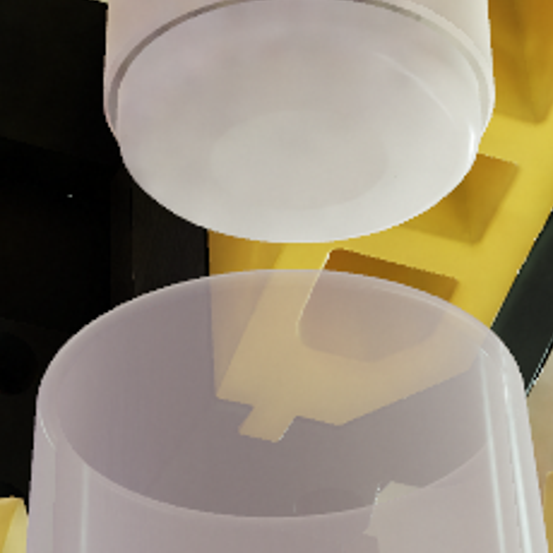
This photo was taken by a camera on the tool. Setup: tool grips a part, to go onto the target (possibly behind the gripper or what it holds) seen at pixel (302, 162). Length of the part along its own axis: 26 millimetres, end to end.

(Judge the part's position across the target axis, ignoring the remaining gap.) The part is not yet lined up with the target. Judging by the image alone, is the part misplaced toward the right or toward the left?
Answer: Toward the left

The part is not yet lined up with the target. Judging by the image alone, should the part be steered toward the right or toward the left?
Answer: Toward the right

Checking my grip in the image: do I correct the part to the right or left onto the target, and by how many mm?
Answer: Right, 1.7 mm

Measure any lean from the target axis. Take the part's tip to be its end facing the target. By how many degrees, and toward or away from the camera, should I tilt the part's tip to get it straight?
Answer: 5 degrees, toward the camera.

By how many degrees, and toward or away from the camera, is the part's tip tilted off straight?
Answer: 5 degrees, away from the camera.

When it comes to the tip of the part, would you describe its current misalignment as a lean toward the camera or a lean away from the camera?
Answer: Away

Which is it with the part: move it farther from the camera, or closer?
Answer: Move it closer to the camera, 1.9 mm.
